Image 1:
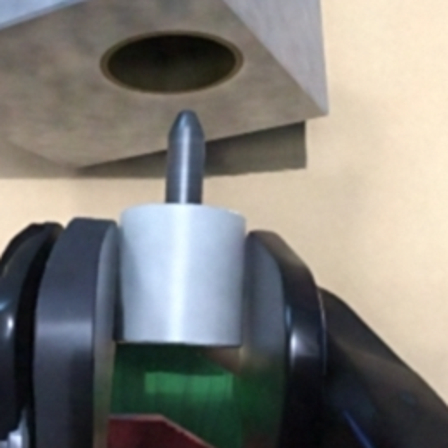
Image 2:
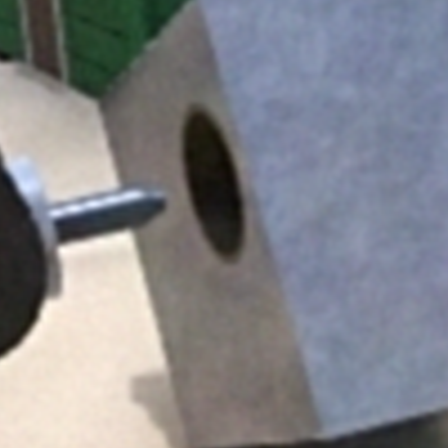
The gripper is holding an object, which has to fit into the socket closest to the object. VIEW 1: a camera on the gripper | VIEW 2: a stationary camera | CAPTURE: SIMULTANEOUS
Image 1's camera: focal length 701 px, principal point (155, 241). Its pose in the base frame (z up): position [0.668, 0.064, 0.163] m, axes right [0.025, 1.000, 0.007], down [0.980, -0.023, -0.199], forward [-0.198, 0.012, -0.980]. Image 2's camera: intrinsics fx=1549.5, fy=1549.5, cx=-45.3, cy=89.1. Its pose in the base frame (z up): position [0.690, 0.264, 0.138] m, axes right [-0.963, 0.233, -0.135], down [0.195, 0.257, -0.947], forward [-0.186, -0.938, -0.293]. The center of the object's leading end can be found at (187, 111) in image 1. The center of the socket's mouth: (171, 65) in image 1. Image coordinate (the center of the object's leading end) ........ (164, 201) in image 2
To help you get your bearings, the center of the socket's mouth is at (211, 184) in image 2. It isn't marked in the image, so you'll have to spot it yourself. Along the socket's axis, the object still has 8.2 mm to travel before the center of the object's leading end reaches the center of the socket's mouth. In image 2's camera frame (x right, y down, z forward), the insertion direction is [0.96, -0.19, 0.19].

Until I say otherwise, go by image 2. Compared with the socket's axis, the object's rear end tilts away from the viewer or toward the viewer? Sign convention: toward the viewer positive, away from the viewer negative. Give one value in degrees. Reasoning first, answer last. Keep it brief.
If it were straight, the object would be seen about 73° from end-on
It's seen about 78° from end-on
Its rear end leans 78 - 73 = 5° away from the viewer, so its leading end points toward the viewer
So: -5

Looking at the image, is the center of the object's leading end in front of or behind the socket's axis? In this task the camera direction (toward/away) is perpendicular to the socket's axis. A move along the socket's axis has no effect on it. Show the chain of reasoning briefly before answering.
Image 2: leading end at (164, 201), socket at (211, 184)
Image 1: leading end at (187, 111), socket at (171, 65)
Let g be the gap along the axis, d the offset away from image 2's camera, and s the offset downward in image 2
s ≈ 0.9 mm
In image 2 it looks 7.0 mm out along the axis: 0.94 g + 0.33 d = 7.0
In image 1 it looks 2.4 mm across the axis (right is positive): -0.94 d + 0.35 s = 2.4
Solving: g = 8.2 mm, d = -2.2 mm
So: In front
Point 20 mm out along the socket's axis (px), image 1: (175, 182)
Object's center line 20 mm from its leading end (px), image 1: (181, 233)
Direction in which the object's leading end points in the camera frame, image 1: [0.05, -0.99, 0.16]
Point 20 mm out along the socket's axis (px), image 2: (78, 213)
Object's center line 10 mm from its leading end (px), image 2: (95, 216)
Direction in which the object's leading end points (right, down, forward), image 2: [0.97, -0.21, 0.10]
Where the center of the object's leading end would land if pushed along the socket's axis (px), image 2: (218, 189)
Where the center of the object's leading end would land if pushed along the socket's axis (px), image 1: (185, 65)
